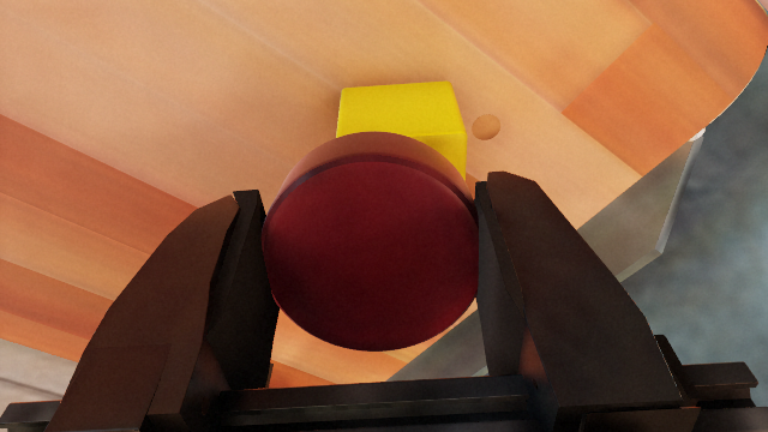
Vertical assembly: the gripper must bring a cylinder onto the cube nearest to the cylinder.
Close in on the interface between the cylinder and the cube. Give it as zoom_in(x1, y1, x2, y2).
zoom_in(200, 40, 520, 360)
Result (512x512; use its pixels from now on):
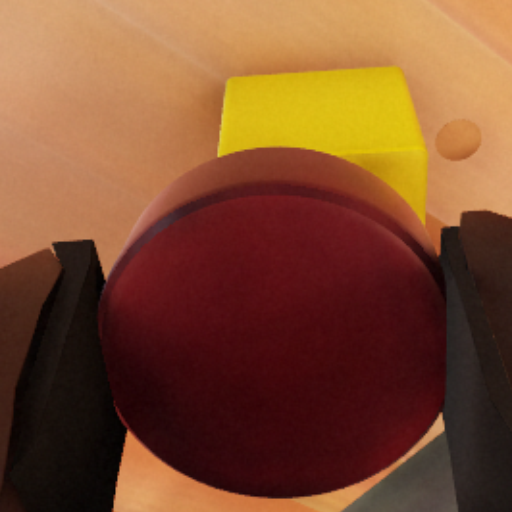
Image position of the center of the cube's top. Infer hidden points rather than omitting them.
(326, 241)
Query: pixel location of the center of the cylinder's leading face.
(280, 296)
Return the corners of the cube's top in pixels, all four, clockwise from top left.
(216, 163), (429, 150), (421, 308), (238, 319)
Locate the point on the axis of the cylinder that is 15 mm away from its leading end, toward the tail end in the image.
(277, 354)
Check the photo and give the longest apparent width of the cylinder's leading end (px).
316 px
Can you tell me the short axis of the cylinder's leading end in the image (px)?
281 px
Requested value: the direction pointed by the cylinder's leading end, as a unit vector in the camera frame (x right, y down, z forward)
[0.01, -0.43, 0.90]
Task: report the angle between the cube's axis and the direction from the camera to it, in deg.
36°
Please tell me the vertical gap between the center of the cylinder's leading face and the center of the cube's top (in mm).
14.9 mm
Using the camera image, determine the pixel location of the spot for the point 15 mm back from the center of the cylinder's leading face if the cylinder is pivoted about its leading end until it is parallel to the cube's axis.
(280, 378)
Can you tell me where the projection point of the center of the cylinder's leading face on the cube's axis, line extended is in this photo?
(331, 306)
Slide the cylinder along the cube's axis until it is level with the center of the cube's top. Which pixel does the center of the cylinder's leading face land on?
(279, 232)
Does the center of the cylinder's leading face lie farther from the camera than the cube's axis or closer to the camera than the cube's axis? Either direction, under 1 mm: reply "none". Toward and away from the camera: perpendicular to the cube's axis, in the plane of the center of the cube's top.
Closer
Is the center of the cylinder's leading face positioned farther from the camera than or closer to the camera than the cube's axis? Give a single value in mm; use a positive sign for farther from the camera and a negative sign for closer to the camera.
-2.1
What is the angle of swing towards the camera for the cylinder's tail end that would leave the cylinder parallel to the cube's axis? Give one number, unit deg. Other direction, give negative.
-13
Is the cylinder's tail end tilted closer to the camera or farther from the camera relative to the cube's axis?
Closer
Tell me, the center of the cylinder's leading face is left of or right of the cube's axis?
Left
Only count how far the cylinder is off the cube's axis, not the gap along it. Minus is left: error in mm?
-6.8 mm
